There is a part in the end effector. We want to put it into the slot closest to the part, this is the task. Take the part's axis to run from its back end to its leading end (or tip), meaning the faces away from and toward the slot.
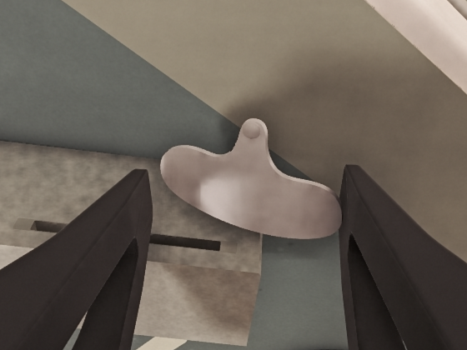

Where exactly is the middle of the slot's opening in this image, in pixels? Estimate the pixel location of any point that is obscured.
(126, 235)

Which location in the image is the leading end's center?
(241, 226)

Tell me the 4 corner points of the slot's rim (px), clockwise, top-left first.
(34, 220), (221, 241), (219, 251), (29, 229)

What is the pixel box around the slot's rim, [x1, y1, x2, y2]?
[29, 220, 221, 251]

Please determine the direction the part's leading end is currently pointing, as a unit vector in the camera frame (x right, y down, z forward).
[-0.11, 0.89, 0.43]

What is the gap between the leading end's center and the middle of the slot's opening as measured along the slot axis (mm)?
8.7

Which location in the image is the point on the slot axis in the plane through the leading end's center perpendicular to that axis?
(125, 210)

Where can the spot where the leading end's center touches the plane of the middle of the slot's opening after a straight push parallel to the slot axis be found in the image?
(237, 250)

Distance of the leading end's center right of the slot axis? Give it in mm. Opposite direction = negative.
26.6

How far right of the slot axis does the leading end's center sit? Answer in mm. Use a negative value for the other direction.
26.6

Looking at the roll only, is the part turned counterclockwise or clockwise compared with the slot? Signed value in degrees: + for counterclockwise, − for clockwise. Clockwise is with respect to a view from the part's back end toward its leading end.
-19.9

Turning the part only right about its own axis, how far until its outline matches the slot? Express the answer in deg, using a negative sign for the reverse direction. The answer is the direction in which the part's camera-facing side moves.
19.9

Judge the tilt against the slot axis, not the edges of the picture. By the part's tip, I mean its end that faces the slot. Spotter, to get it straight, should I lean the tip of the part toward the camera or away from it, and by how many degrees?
Away from the camera, 11.5°

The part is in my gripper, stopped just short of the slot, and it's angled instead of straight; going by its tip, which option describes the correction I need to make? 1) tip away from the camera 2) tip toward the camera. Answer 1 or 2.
1

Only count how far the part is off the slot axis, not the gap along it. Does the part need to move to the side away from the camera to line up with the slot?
Yes

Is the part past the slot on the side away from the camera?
No

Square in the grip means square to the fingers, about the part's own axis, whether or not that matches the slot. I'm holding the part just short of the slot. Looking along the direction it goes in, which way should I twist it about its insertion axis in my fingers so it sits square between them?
Counterclockwise

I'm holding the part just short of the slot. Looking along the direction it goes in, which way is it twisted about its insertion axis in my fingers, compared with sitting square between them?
Clockwise
